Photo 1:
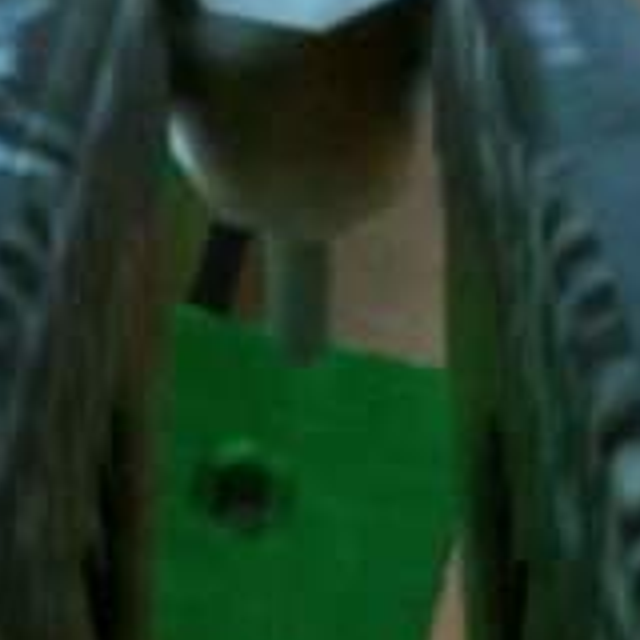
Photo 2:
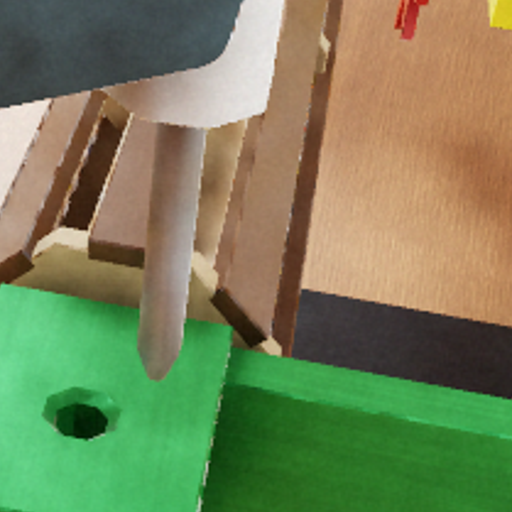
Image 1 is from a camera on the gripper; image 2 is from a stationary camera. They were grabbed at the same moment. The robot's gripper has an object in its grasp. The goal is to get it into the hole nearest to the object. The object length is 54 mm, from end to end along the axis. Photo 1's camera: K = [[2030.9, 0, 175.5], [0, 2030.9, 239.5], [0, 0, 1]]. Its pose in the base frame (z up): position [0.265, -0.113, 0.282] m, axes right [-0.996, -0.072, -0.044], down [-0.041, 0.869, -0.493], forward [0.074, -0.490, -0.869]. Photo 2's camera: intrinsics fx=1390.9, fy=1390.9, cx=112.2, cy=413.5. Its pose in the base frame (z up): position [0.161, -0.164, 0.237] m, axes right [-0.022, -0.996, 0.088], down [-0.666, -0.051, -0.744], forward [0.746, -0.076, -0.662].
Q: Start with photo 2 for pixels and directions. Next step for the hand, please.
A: Shift the object 7 mm to the left and 3 mm further from the camera. Then slide it straight in.
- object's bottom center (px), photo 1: x=302, y=359
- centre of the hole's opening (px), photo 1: x=242, y=490
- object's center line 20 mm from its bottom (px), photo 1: x=300, y=230
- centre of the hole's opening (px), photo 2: x=81, y=413
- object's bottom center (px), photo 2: x=155, y=377
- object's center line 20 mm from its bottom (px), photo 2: x=173, y=206
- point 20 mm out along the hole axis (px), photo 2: x=96, y=258
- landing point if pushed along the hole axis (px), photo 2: x=146, y=442
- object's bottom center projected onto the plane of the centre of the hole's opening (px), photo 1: x=300, y=411
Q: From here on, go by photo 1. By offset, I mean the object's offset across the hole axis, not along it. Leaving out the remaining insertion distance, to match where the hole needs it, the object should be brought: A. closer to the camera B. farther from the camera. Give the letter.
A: A
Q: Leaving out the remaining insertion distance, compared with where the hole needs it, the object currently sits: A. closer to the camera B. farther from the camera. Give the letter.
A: B
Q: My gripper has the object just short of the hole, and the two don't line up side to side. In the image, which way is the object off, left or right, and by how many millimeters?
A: Right, 4 mm
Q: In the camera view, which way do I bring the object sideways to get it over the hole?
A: To the left
